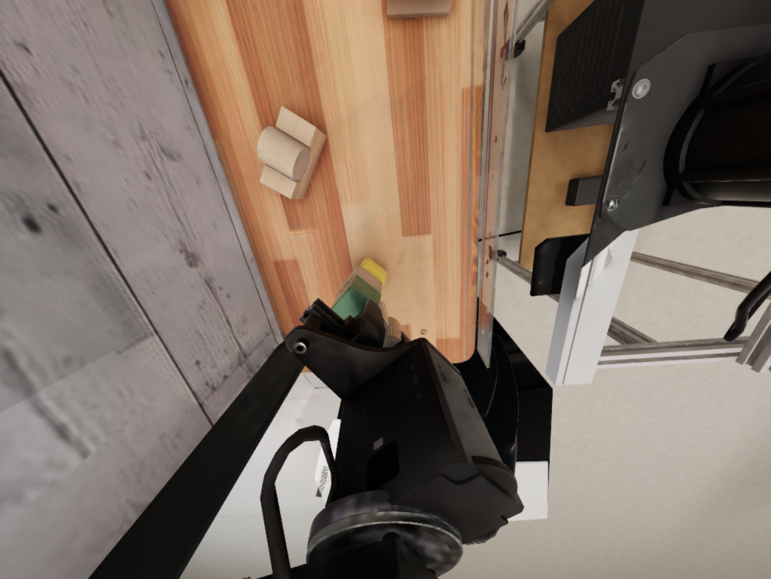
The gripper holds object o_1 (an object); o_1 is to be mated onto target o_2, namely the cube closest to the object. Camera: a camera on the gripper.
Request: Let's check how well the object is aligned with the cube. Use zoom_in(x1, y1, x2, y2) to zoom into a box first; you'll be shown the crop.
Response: zoom_in(310, 220, 480, 390)
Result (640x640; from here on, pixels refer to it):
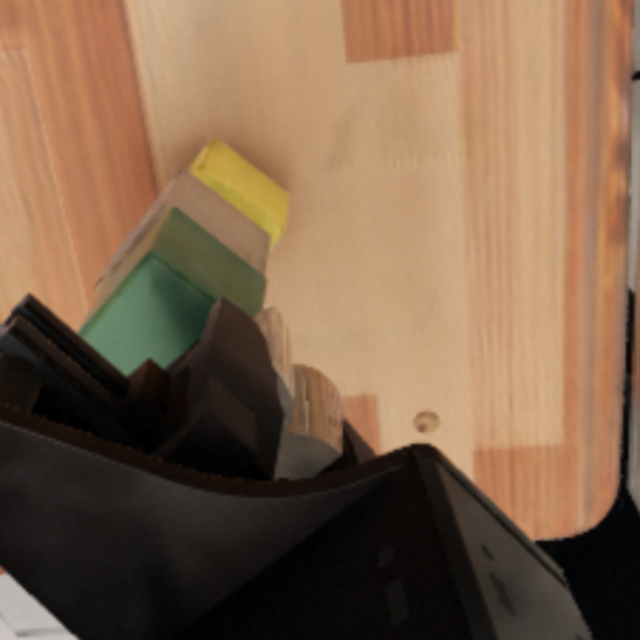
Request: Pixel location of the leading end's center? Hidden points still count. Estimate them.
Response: (257, 378)
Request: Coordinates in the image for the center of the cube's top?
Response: (163, 342)
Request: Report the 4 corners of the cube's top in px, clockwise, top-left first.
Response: (149, 249), (263, 335), (176, 427), (66, 348)
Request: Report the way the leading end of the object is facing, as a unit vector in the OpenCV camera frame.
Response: [-0.02, -0.38, 0.92]
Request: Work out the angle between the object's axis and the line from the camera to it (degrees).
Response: 30°
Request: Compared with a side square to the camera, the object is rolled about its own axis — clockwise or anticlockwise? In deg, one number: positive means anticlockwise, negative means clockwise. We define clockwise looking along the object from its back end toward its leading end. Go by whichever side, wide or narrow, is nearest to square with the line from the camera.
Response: 36
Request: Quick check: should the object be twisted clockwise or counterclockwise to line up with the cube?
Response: counterclockwise
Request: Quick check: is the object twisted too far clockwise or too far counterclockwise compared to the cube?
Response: clockwise
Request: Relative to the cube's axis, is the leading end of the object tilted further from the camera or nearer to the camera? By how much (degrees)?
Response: Further, 1°
